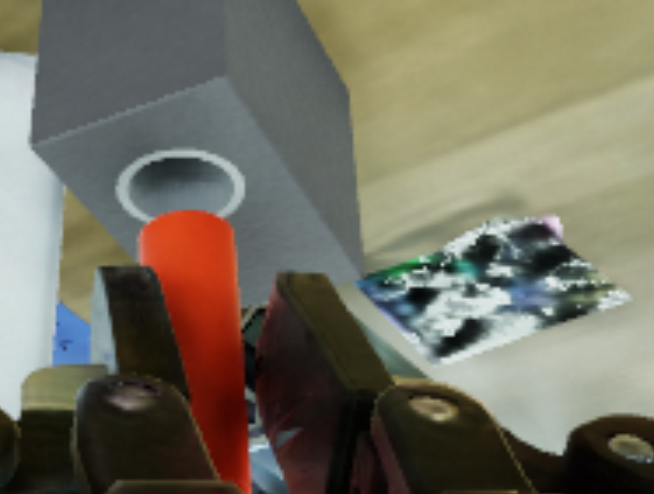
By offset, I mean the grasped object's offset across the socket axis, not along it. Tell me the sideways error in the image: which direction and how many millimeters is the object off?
Right, 1 mm

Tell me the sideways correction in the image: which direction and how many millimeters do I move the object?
Left, 1 mm

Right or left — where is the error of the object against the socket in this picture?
Right

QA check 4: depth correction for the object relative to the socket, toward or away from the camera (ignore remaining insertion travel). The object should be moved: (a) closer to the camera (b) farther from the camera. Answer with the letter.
a

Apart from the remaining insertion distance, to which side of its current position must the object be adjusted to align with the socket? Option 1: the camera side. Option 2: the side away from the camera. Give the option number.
1

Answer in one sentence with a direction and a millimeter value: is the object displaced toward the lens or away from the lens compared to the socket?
It is displaced 4 mm away from the lens.

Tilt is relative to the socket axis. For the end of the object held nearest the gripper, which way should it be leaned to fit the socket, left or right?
left
